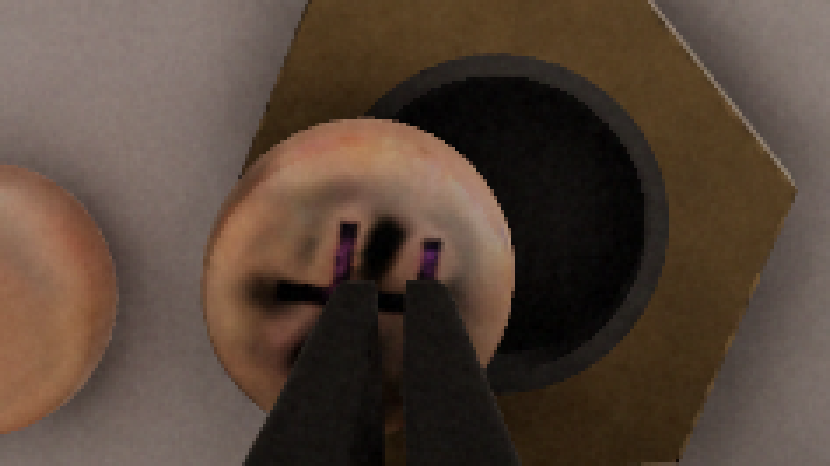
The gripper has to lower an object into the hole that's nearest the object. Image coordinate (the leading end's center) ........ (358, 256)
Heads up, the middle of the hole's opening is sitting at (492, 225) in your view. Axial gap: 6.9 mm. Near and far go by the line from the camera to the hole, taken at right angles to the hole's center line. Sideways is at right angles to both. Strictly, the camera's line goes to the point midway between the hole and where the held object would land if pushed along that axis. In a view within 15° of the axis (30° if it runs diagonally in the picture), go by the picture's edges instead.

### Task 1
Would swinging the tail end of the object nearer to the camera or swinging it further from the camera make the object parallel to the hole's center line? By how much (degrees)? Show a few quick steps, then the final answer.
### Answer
Leading end at (358, 256)
10 mm back along its center line: (355, 295)
If it were straight, that would be at (338, 285)
The difference has a component of 0.8 px further from the camera
At about 11.34 px/mm, that's 0.8 / 11.34 = 0.1 mm
Its tail end leans asin(0.1 / 10) = 1° that way, so its leading end points nearer to the camera
Answer: 1 degree nearer
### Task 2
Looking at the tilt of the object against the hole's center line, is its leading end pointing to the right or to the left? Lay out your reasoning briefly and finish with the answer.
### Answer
Leading end at (358, 256)
10 mm back along its center line: (355, 295)
If it were straight, that would be at (338, 285)
The difference has a component of 19.3 px to the right
At about 11.79 px/mm, that's 19.3 / 11.79 = 1.6 mm
Its tail end leans asin(1.6 / 10) = 9° that way, so its leading end points to the left
Answer: left
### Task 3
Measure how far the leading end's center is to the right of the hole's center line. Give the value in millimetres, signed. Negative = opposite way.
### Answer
-9.5
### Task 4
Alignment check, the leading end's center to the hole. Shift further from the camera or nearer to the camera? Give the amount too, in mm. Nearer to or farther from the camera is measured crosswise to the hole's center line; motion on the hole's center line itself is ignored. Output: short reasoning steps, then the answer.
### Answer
Leading end at (358, 256), hole at (492, 225)
Gap along the axis ≈ 6.9 mm
Pushed straight in, it lands at (371, 238)
Its miss has a component of 71.4 px further from the camera
Scale that way ≈ 10.23 px/mm
Offset = 71.4 / 10.23 = 7.0 mm
Answer: 7.0 mm nearer
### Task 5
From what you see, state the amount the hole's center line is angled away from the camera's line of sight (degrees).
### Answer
14
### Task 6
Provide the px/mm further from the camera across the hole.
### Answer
10.3
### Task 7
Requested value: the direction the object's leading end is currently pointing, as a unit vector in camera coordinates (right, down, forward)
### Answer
[0.03, -0.14, 0.99]
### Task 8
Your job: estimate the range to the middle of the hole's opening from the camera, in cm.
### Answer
15.0 cm
